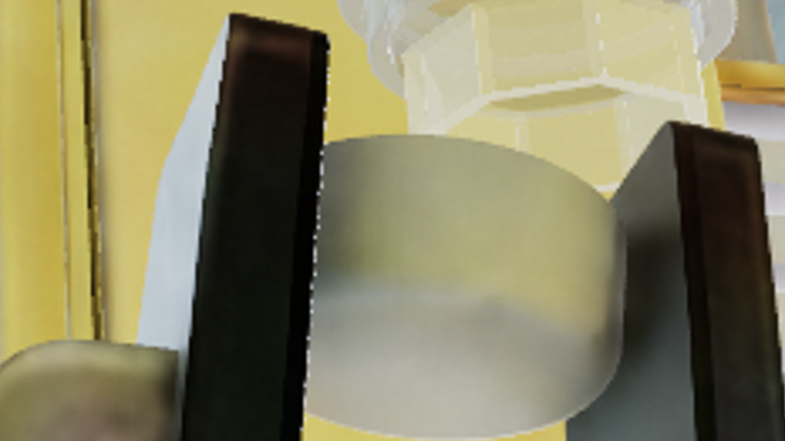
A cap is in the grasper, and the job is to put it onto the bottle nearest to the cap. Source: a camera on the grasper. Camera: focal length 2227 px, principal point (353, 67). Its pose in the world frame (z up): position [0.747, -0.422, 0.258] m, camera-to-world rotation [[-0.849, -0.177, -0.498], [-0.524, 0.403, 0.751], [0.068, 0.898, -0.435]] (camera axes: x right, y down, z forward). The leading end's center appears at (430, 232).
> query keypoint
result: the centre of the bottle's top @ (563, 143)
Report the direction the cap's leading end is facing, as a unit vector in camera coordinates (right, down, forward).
[0.09, -0.84, 0.54]
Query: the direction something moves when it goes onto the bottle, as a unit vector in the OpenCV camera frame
[-0.07, -0.90, 0.43]
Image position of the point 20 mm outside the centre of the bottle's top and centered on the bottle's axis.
(594, 403)
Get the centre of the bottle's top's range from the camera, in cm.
16.6 cm
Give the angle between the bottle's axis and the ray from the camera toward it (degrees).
66.7°
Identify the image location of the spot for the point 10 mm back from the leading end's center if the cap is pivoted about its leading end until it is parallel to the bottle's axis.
(442, 364)
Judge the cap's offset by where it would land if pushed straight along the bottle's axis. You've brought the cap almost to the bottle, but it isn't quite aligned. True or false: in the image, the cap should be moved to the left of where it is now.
False
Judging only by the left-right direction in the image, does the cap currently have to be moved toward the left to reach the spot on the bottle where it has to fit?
No
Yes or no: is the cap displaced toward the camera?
Yes
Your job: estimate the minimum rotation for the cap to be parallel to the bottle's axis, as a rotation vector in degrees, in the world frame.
[-1, -11, 0]
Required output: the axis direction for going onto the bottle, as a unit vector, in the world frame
[0.00, 0.00, -1.00]
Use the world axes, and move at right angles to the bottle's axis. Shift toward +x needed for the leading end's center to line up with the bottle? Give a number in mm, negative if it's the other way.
-9.2
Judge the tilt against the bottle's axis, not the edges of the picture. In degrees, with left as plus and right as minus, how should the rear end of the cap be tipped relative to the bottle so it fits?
-8.2°
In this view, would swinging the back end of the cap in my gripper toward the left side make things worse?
Yes
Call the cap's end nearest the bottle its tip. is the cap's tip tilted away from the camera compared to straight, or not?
yes
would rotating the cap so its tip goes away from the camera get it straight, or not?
no
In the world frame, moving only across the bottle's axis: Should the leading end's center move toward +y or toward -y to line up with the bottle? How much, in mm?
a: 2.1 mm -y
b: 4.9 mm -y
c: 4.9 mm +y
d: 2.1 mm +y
b
